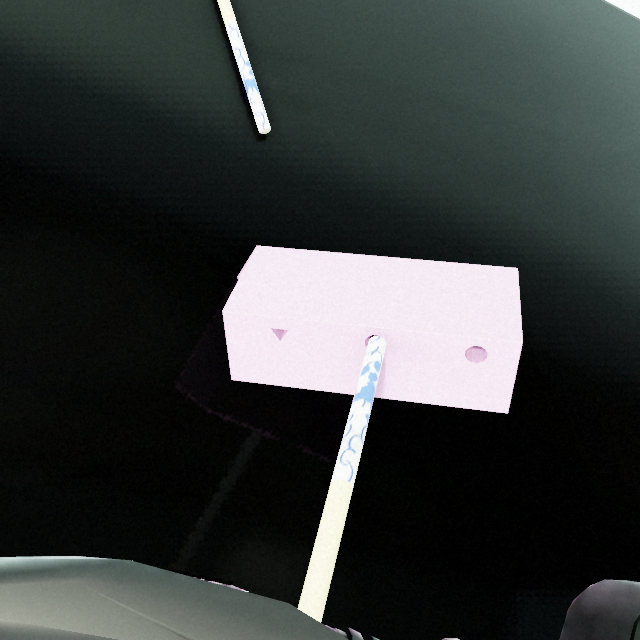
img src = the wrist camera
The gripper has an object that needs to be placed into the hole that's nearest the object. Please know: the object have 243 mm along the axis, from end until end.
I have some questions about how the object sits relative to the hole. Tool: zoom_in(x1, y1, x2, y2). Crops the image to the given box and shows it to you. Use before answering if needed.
zoom_in(320, 300, 420, 400)
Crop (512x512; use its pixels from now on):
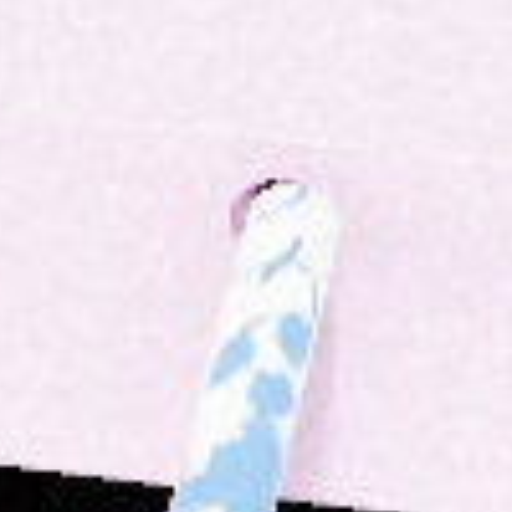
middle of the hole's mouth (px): [284, 223]
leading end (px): [296, 213]
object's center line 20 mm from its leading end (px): [255, 378]
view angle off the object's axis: 39°
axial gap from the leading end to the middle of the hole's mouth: 1.2 mm
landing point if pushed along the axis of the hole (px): [298, 204]
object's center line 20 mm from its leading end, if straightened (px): [262, 380]

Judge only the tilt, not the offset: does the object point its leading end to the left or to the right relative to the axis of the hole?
right

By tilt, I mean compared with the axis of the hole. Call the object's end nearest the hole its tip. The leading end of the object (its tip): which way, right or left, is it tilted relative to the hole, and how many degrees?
Right, 2°

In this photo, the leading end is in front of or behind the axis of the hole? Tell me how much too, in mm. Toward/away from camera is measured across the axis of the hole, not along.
in front, 2.2 mm

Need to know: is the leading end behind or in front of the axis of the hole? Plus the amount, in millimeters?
in front, 2.2 mm
